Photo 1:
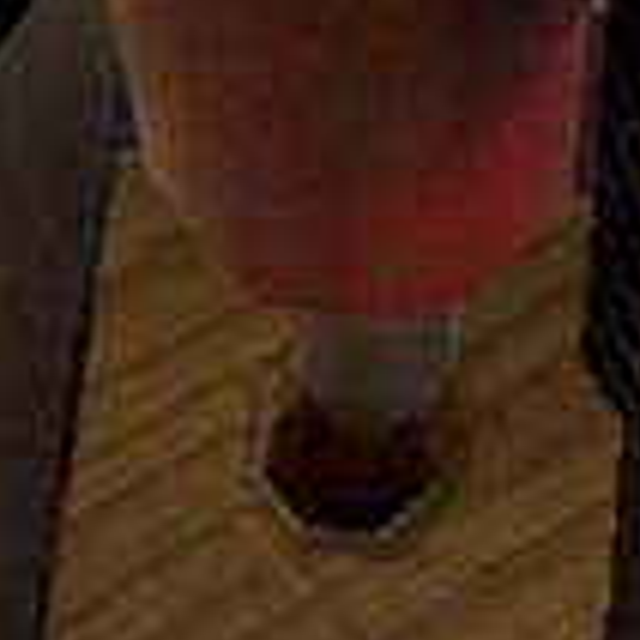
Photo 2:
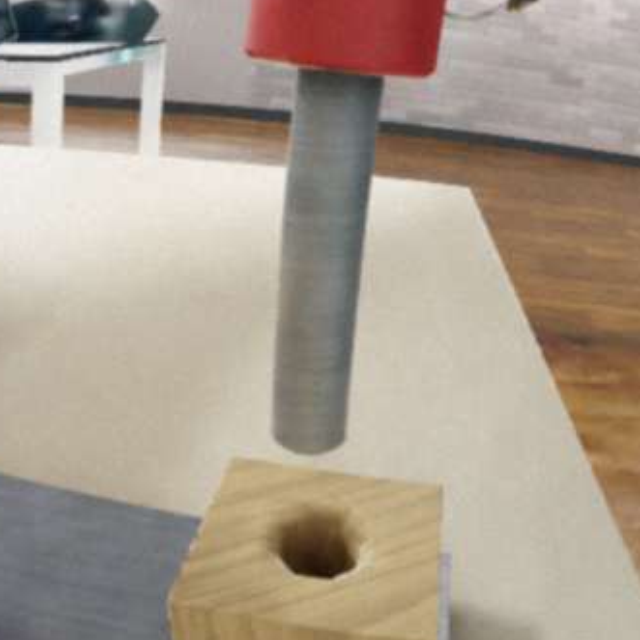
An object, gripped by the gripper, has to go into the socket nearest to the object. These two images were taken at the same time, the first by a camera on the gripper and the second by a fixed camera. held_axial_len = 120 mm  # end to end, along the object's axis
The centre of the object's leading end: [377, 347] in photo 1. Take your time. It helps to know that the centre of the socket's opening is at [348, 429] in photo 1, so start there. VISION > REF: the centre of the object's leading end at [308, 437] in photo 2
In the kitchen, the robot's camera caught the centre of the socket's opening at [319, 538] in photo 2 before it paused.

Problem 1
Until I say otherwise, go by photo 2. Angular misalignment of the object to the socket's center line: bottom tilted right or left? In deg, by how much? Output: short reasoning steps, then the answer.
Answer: Bottom at [308, 437]
30 mm back along its center line: [329, 170]
If it were straight, that would be at [327, 172]
The difference has a component of 1.6 px right
At about 10.19 px/mm, that's 1.6 / 10.19 = 0.2 mm
Its top leans asin(0.2 / 30) = 0° that way
=> 0°
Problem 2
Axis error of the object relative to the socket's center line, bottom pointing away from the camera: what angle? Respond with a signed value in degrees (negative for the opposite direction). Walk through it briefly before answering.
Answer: If it were straight, the object would be seen about 57° from end-on
It's seen about 60° from end-on
Its top leans 60 - 57 = 3° away from the camera, so its bottom points towards the camera
=> -3
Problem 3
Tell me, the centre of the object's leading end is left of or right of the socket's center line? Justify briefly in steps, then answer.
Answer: Bottom at [308, 437], socket at [319, 538]
Gap along the axis ≈ 14.9 mm
Pushed straight in, it lands at [305, 538]
Its miss has a component of 14.3 px left
Scale that way ≈ 8.13 px/mm
Offset = 14.3 / 8.13 = 1.8 mm
=> Left
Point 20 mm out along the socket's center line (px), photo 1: [342, 319]
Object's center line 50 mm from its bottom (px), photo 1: [362, 41]
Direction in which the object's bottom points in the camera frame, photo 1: [-0.01, 0.44, 0.90]
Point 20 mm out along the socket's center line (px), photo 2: [326, 399]
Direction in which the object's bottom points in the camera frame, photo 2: [-0.15, 0.94, 0.29]
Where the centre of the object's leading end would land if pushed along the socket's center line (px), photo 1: [380, 428]
